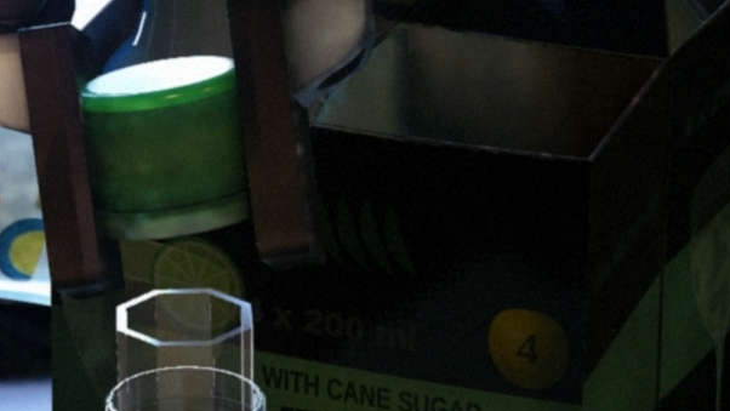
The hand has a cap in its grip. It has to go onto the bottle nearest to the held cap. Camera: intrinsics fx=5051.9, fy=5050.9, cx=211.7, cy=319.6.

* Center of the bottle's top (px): (184, 317)
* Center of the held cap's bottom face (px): (183, 215)
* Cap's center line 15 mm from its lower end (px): (166, 113)
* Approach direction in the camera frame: [0.01, 0.91, 0.42]
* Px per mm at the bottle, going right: 7.0
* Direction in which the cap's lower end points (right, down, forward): [0.16, 0.96, 0.24]

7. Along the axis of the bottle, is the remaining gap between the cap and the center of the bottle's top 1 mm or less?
No
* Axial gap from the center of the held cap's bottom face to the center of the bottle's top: 16 mm
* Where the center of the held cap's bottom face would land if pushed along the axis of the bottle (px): (185, 316)
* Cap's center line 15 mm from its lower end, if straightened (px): (182, 118)

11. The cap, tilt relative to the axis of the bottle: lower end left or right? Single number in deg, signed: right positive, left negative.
8.5

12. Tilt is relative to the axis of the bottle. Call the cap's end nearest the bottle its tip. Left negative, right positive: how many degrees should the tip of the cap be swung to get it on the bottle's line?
-8.5°

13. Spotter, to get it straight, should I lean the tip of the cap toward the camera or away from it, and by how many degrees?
Away from the camera, 10.4°

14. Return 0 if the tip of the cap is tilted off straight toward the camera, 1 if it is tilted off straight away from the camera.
0
